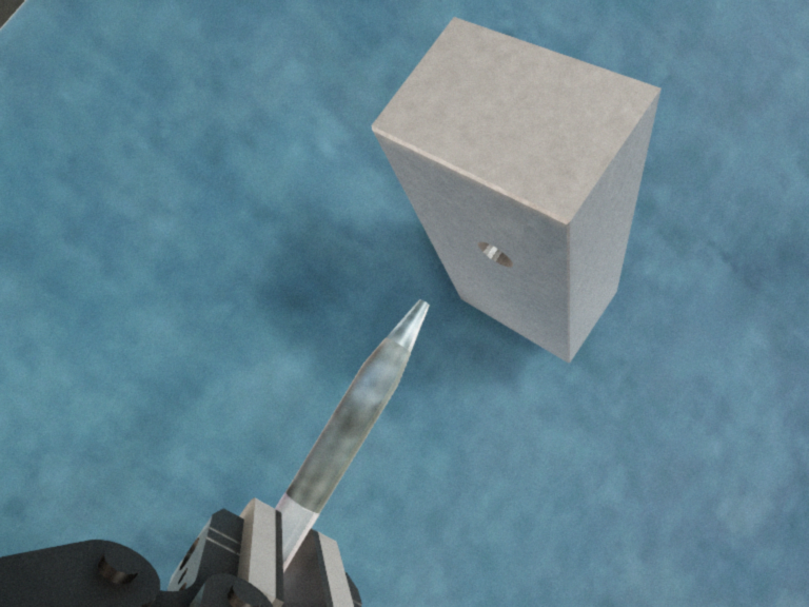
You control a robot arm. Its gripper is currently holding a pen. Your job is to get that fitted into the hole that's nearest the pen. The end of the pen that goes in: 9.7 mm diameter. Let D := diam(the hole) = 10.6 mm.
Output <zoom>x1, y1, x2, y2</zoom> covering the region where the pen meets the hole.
<zoom>310, 160, 570, 420</zoom>
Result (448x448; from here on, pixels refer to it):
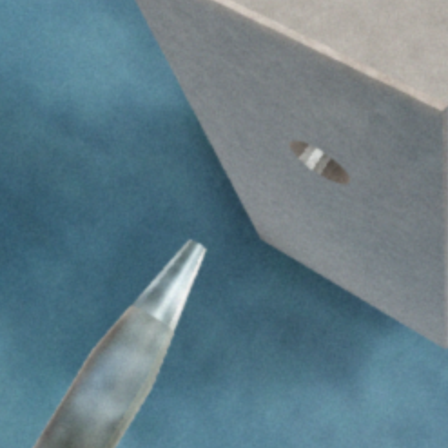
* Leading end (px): (197, 245)
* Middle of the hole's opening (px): (319, 162)
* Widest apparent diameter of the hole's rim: 72 px
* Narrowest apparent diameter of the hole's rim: 21 px
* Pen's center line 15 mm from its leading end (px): (142, 334)
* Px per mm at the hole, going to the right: 6.8
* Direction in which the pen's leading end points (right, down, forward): [0.51, -0.84, 0.19]
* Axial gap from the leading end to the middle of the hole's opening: 21.1 mm
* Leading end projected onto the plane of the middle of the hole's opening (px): (280, 128)
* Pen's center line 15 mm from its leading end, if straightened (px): (136, 331)
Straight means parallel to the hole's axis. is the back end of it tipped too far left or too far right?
right
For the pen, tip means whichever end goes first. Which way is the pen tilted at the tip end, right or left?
Left
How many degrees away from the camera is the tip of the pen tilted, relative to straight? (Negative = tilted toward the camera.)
4°
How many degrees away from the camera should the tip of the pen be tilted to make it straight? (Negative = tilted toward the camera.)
-4°
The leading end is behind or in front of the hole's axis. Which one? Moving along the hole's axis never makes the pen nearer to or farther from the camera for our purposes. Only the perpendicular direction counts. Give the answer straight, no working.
In front
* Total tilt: 6°
